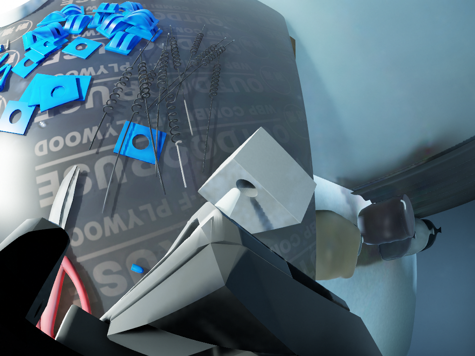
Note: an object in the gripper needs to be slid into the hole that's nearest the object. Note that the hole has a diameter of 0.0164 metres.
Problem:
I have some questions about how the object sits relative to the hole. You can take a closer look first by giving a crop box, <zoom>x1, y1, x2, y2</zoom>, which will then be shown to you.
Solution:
<zoom>180, 140, 280, 240</zoom>
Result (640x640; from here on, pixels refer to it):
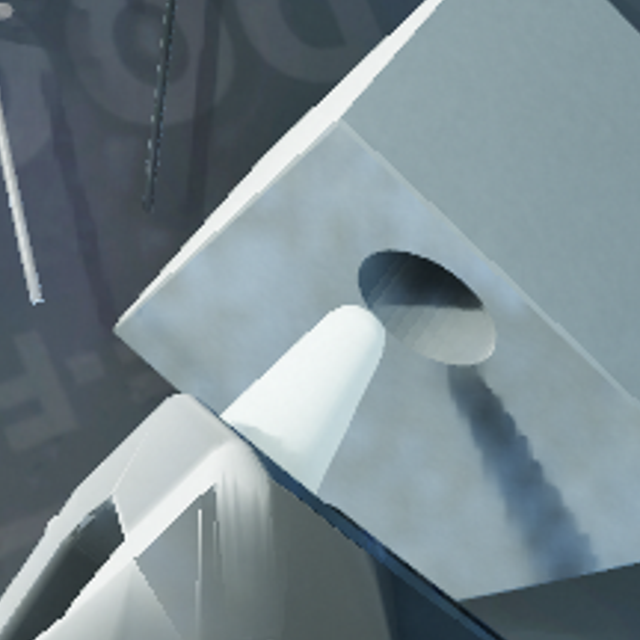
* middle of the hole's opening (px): [425, 309]
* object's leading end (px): [365, 319]
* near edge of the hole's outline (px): [453, 273]
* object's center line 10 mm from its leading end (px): [312, 392]
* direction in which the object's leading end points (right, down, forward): [0.50, -0.66, 0.56]
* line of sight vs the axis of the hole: 57°
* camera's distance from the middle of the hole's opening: 13.6 cm
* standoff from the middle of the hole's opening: 7.6 mm
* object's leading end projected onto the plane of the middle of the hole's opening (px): [404, 267]
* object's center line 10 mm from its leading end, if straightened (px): [311, 392]
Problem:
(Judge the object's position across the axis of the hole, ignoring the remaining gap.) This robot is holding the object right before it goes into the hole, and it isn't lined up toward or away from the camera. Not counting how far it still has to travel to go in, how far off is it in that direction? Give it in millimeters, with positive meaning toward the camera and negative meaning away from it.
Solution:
+4.0 mm
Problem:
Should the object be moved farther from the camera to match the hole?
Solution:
Yes
